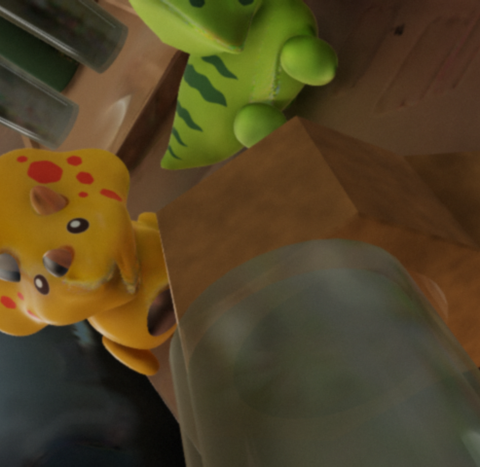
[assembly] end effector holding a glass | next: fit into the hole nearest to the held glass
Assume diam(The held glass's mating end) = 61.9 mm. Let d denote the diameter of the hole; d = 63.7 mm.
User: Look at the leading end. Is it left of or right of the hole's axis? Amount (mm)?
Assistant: 10 mm left
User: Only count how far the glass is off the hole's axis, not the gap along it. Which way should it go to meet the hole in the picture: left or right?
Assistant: Right
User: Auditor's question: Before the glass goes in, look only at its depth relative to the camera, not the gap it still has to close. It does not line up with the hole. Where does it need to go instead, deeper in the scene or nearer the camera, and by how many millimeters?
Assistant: Deeper in the scene, 28 mm
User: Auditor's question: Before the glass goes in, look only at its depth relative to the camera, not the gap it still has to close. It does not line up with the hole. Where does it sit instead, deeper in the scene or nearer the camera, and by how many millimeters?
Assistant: Nearer the camera, 28 mm
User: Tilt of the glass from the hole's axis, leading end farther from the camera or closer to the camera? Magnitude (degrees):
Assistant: 0.6° closer
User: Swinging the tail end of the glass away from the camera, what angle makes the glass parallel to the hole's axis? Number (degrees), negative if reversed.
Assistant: -0.6
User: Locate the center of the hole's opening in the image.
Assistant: [343, 351]
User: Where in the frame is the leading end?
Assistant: [295, 335]
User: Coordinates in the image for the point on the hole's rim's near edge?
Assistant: [316, 283]
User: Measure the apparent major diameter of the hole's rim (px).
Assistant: 228
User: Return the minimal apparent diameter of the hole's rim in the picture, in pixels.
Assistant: 128
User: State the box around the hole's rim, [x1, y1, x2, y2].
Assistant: [232, 268, 447, 418]
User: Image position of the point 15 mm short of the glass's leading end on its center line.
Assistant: [317, 388]
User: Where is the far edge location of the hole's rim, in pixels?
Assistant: [364, 403]
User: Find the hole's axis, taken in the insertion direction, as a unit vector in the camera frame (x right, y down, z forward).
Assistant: [-0.27, -0.63, 0.73]
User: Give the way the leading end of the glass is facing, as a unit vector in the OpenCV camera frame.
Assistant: [-0.28, -0.63, 0.72]
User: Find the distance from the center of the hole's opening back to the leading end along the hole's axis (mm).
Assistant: 9
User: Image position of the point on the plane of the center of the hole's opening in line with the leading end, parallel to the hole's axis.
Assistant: [284, 308]
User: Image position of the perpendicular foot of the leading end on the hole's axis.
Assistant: [355, 377]
